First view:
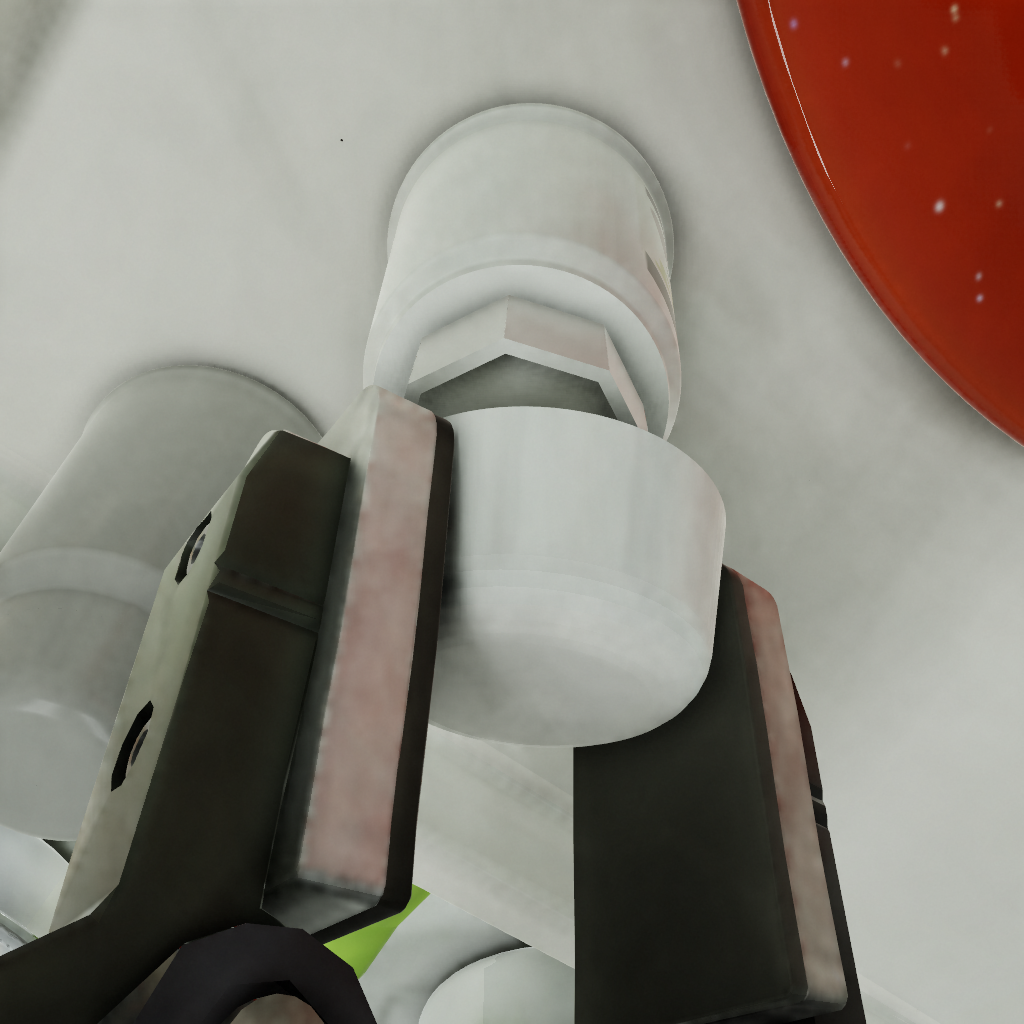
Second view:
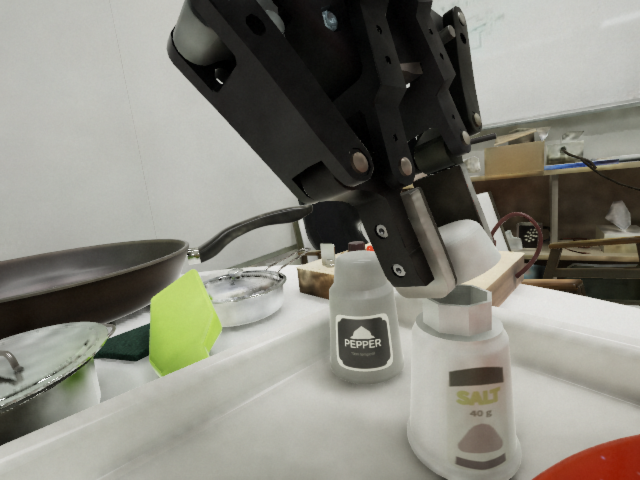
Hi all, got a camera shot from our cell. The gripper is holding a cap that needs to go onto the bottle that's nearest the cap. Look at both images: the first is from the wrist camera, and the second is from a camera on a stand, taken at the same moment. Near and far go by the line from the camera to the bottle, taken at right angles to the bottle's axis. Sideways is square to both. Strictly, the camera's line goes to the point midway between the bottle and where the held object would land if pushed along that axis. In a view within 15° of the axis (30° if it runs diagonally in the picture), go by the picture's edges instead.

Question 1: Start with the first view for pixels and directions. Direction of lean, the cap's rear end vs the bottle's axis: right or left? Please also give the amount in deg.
Left, 2°

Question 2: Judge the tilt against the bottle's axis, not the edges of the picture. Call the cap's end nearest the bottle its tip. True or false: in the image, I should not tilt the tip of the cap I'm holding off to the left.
False

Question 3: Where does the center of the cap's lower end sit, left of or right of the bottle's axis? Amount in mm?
Right, 2.4 mm

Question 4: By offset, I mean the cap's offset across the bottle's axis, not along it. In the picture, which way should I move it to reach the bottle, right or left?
left

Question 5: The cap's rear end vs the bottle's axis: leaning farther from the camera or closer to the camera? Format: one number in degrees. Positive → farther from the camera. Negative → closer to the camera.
23

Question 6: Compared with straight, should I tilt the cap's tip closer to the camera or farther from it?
Farther from the camera.
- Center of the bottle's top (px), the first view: x=516, y=464
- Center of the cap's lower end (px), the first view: x=539, y=526
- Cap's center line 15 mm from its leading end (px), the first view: x=526, y=683
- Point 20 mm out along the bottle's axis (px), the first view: x=508, y=590
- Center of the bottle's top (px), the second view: x=456, y=294
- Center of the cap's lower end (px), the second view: x=456, y=270
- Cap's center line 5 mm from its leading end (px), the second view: x=450, y=258
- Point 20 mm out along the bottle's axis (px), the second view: x=455, y=244
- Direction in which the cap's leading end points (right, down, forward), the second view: [0.46, 0.89, 0.03]
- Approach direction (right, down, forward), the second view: [0.10, 0.98, 0.18]
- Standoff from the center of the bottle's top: 10.5 mm
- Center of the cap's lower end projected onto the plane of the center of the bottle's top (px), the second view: x=457, y=296
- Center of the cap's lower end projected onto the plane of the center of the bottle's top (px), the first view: x=541, y=466
